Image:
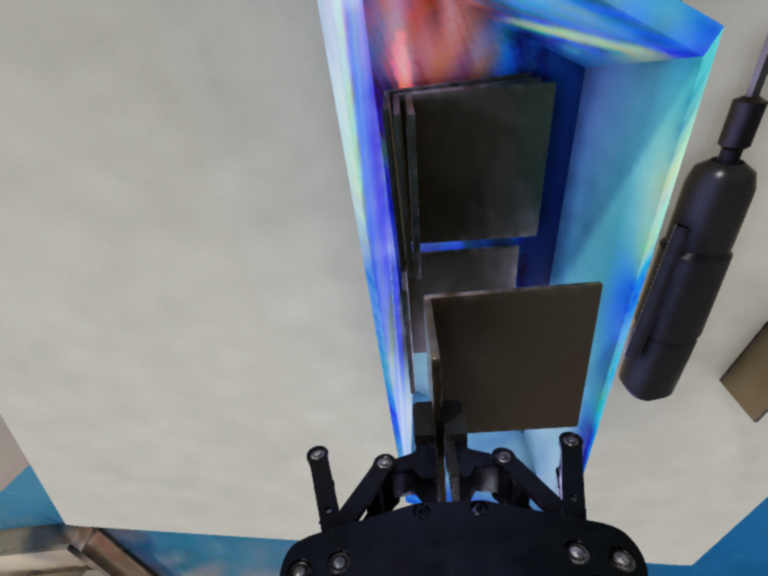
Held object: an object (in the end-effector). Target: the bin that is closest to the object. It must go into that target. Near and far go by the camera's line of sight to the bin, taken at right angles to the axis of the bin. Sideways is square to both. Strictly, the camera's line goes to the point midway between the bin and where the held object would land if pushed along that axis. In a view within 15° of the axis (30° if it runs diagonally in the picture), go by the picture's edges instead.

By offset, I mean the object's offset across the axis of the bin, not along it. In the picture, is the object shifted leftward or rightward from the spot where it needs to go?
It's shifted leftward.
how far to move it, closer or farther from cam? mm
farther, 6.4 mm
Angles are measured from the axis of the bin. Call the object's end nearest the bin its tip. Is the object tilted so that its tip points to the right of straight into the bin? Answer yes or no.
no
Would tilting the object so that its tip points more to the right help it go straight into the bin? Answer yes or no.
yes
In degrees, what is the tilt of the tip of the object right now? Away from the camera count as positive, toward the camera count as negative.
+3.6°
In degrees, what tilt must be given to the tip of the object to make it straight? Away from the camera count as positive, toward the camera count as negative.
-3.6°
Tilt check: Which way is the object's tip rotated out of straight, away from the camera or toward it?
The tip is rotated 3.6° away from the camera.
